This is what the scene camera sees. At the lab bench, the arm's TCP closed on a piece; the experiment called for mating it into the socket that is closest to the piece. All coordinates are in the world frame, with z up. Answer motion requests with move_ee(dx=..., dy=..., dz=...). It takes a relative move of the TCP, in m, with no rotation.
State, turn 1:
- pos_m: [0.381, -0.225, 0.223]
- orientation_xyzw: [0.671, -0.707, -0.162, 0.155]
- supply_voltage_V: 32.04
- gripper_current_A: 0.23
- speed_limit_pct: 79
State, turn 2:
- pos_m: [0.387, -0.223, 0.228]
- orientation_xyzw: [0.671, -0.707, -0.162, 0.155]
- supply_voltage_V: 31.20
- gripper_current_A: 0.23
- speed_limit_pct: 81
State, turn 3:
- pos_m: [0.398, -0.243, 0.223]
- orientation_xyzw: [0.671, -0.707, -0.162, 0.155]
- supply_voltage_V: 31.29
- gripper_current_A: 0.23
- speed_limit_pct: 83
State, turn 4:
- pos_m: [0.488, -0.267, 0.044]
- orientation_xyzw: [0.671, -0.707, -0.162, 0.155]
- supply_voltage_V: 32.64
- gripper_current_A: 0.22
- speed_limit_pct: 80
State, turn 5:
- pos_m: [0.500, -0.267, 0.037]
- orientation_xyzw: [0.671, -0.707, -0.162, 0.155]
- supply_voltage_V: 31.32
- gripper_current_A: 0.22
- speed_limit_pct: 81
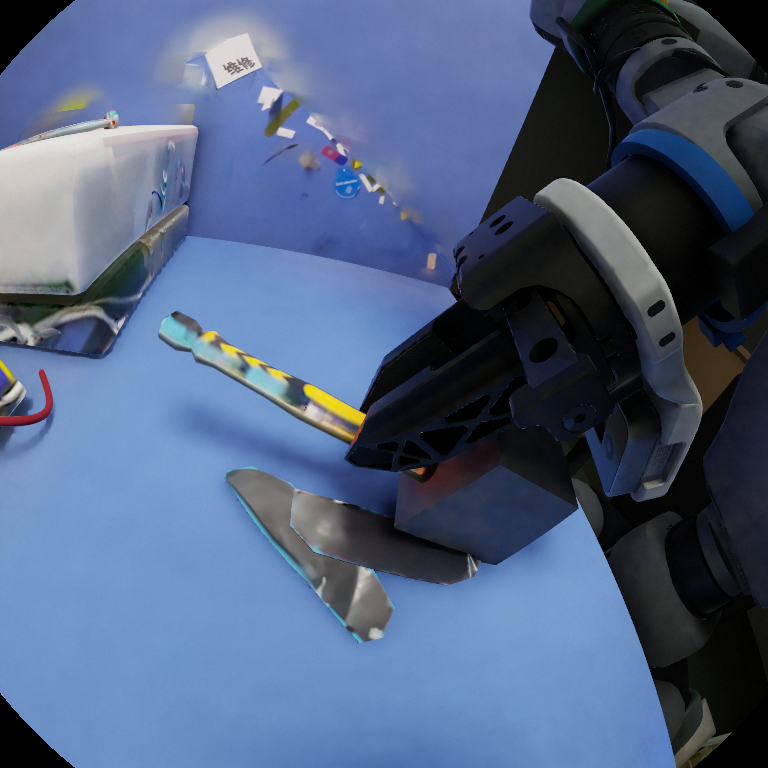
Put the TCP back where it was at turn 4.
move_ee(dx=-0.012, dy=0.000, dz=0.007)
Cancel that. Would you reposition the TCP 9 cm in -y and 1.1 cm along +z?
move_ee(dx=0.000, dy=-0.090, dz=0.011)
